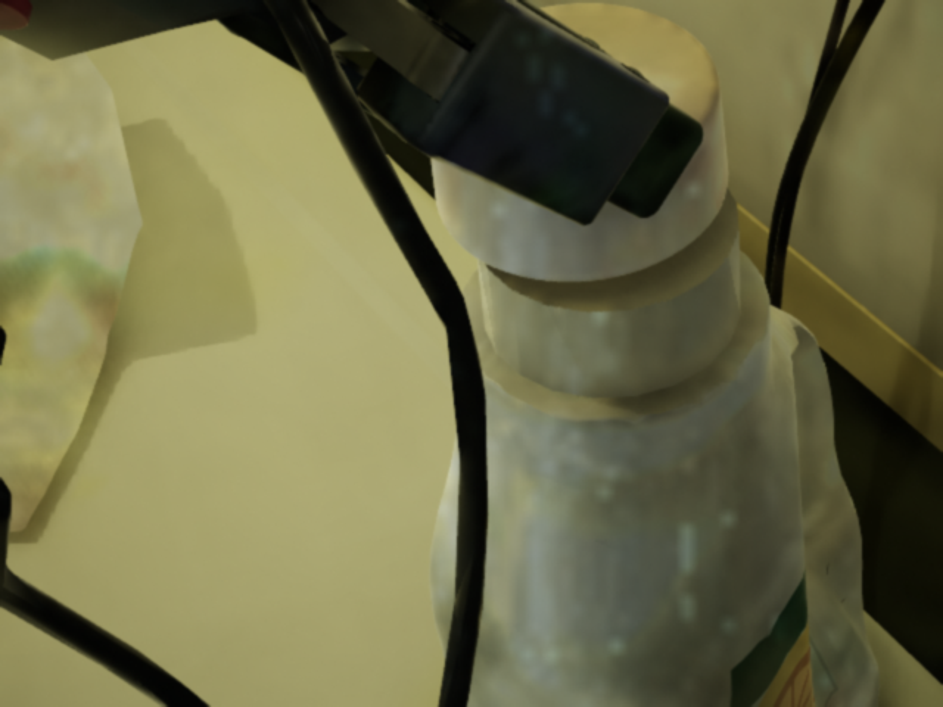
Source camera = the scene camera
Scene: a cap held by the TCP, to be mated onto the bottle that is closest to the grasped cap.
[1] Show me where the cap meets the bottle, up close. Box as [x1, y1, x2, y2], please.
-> [330, 0, 820, 490]
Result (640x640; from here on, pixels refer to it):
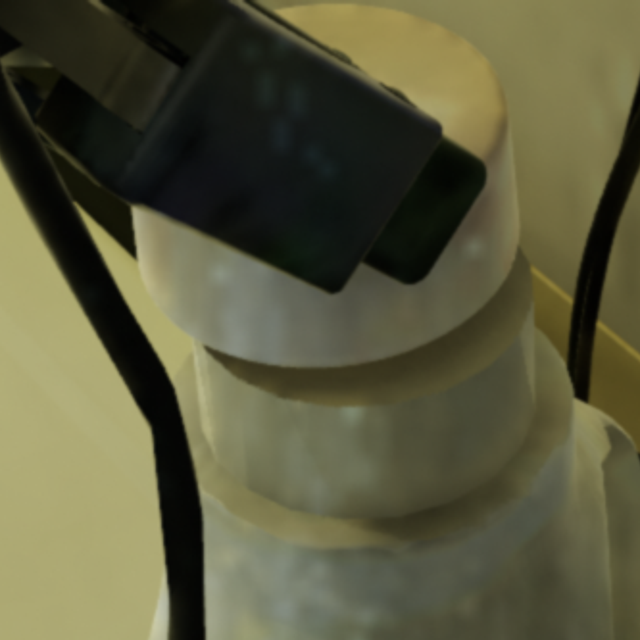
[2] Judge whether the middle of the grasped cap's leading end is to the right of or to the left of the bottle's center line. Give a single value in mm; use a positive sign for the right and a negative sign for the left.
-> -4.5
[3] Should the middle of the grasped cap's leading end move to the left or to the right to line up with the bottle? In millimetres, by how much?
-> 4.5 mm right
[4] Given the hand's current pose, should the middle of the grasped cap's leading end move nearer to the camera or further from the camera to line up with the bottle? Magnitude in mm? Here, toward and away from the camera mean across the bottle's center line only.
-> 7.9 mm nearer
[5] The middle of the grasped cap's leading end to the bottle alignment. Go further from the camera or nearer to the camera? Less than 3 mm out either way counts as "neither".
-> Nearer
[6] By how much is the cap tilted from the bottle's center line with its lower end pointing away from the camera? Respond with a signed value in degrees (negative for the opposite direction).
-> 0.2
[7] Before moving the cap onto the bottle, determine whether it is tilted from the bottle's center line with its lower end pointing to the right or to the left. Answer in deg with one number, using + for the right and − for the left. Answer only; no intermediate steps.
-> 1.3
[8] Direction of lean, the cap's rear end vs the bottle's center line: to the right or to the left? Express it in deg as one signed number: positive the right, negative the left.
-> -1.3
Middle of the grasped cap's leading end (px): (328,244)
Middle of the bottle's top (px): (359,290)
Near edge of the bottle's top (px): (368,407)
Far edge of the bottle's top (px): (352,182)
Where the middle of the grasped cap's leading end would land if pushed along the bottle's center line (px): (329,260)
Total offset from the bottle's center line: 9.1 mm
